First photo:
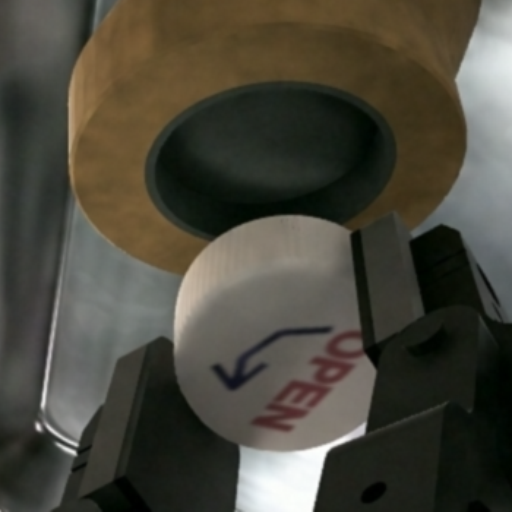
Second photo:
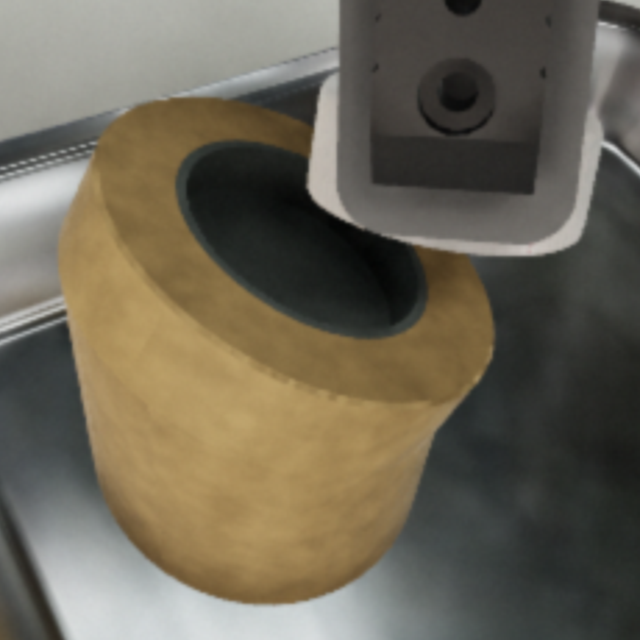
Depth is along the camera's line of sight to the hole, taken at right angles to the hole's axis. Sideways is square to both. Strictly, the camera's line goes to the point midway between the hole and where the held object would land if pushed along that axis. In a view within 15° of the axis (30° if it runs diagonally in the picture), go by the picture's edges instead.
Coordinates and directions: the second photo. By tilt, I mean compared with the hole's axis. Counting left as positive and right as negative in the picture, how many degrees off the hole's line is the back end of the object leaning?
24°

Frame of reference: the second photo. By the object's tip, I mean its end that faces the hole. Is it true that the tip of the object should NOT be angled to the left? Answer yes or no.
no

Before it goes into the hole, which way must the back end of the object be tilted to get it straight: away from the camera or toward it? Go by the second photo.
The back end must be tilted 8° toward the camera.

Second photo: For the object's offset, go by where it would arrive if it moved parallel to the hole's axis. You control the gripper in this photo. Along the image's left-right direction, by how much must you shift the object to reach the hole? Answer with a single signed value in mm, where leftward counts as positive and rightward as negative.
+11.8 mm

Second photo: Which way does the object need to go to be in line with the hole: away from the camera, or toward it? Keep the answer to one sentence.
It needs to go away from the camera.
